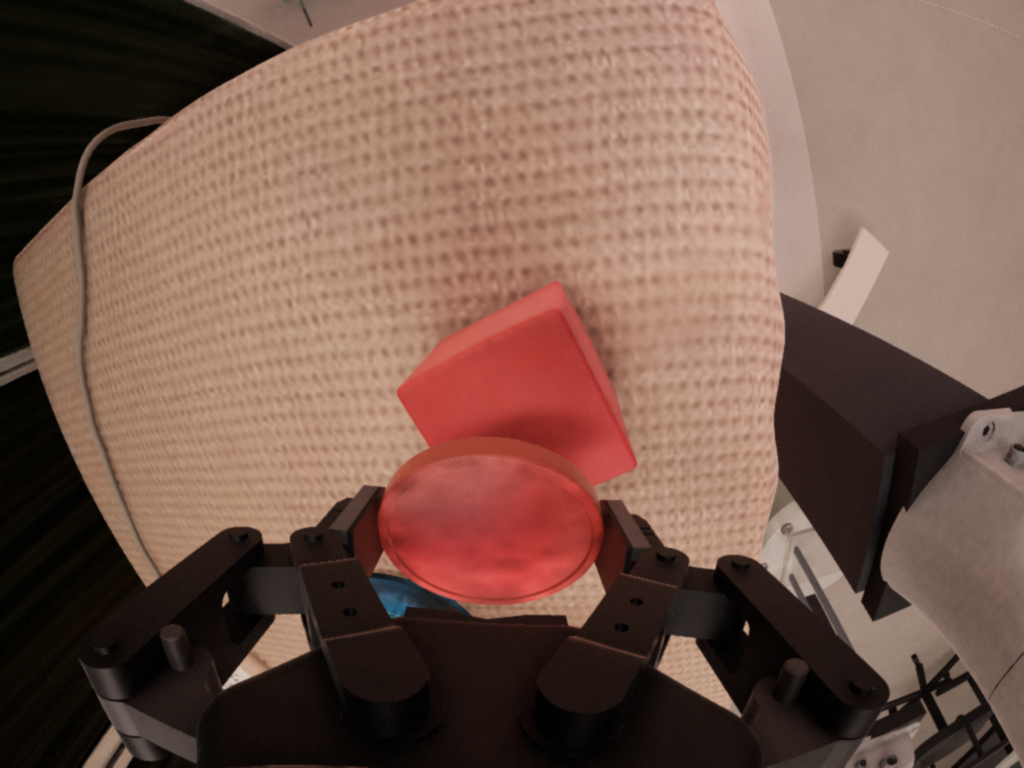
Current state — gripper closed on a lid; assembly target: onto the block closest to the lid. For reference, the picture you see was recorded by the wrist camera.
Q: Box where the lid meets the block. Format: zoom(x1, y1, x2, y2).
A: zoom(270, 220, 700, 650)
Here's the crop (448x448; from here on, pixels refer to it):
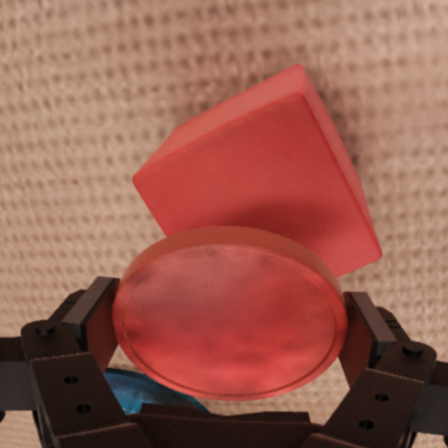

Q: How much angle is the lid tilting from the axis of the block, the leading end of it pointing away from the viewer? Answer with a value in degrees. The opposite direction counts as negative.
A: -7

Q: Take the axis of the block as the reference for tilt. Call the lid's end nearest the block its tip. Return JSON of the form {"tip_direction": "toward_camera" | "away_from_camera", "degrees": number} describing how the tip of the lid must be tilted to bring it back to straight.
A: {"tip_direction": "away_from_camera", "degrees": 7}

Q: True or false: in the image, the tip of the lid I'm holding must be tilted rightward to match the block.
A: True

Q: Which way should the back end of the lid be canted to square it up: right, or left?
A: It should be canted left.

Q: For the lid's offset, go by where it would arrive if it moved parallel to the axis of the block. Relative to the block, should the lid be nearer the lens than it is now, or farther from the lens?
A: Nearer

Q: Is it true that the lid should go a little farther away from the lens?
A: No

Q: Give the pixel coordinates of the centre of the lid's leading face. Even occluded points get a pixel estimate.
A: x=229, y=317

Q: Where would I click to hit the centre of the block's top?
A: x=257, y=220

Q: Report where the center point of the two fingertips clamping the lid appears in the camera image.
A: x=230, y=314

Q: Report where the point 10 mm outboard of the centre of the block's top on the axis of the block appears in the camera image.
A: x=254, y=233

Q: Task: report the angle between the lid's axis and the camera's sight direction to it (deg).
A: 47°

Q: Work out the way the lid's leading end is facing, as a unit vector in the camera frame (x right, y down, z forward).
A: [0.01, -0.49, 0.87]

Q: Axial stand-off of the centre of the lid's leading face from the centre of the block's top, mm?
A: 39.1 mm

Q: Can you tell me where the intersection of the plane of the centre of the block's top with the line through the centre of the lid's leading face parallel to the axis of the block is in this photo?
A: x=243, y=253
